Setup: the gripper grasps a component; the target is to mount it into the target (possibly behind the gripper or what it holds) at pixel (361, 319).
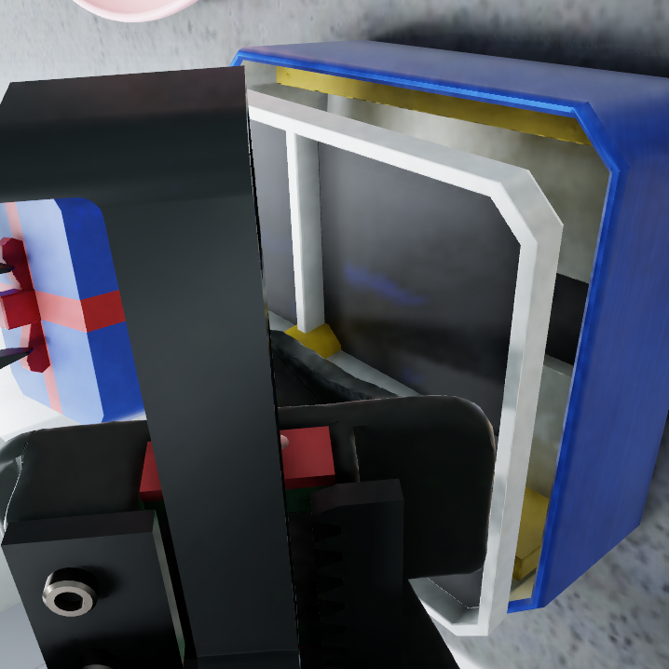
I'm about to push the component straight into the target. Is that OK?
No. Tilt the component's rear end 8° toward the top of the picture and 3° to the near side, pivoting on its leading end. Roll it 3° counterclockwise, as seen from its rear end. Shift the component 1.7 mm toward the top of the picture and 1.0 mm to the far side. Then push it straight in.
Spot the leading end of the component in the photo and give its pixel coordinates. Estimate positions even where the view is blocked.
(330, 338)
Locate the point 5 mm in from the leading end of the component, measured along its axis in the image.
(315, 347)
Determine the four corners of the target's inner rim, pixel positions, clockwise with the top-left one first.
(220, 53), (620, 122), (525, 630), (228, 420)
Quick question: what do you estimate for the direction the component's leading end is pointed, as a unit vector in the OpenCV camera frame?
[0.72, -0.39, 0.57]
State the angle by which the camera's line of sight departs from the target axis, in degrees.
49
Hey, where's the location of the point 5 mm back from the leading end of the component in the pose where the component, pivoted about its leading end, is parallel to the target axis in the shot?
(314, 344)
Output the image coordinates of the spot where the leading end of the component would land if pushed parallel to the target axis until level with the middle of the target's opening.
(366, 325)
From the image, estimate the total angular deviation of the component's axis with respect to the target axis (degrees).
8
